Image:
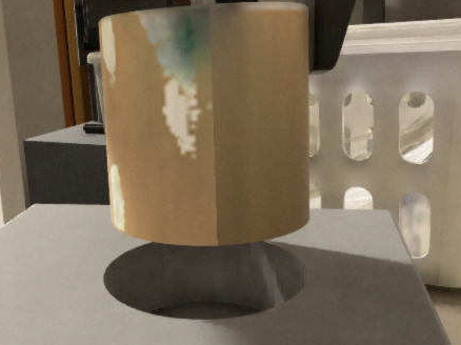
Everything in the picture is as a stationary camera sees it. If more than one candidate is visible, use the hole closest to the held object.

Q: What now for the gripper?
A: Tilt the held object's tail end 3° toward the viewer, pivoting on its lower end. Shift the held object 1.7 mm to the left and 1.6 mm toward the viewer. Then guide it straight in.
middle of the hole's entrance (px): (202, 270)
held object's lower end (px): (208, 214)
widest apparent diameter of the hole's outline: 204 px
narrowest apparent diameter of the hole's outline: 84 px
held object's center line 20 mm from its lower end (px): (204, 117)
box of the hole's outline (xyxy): [103, 234, 306, 319]
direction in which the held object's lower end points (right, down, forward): [0.06, 0.98, 0.16]
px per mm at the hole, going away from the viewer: 2.0
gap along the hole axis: 11.5 mm
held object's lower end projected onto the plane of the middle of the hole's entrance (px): (210, 266)
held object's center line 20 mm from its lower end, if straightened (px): (203, 118)
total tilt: 3°
